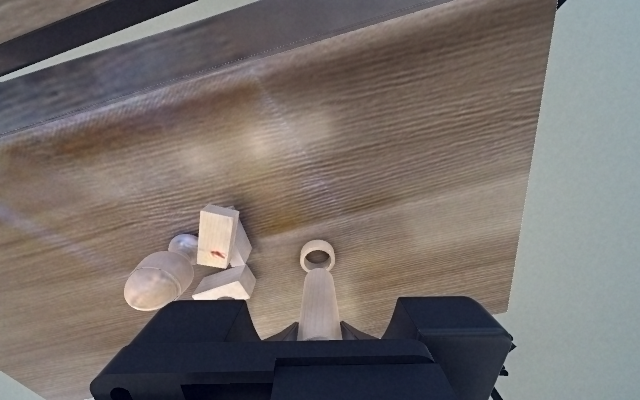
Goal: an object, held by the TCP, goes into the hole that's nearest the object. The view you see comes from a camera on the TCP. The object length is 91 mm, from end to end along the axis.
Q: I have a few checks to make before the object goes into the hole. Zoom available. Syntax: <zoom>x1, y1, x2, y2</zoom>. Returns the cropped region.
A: <zoom>220, 210, 400, 390</zoom>
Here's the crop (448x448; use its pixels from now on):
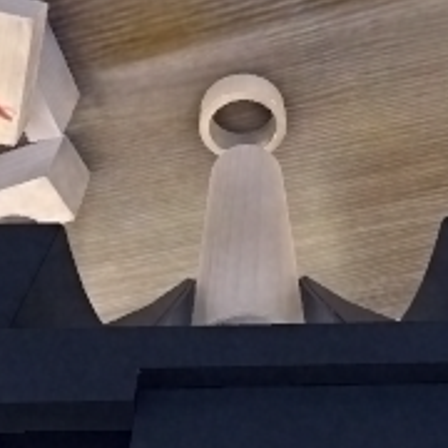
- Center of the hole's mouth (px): [243, 127]
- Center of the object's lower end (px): [246, 179]
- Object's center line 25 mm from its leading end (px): [246, 212]
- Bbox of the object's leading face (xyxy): [210, 144, 282, 213]
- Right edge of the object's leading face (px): [282, 177]
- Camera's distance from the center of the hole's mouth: 25.1 cm
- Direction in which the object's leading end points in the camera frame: [-0.01, -0.10, 1.00]
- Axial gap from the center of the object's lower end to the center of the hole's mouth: 32.1 mm
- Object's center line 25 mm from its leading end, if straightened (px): [248, 230]

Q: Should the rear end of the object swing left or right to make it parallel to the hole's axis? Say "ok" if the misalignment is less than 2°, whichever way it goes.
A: ok

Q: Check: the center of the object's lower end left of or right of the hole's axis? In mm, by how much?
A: 0.5 mm right

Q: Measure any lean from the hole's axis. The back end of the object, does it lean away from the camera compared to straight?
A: No

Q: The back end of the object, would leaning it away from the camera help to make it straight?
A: Yes
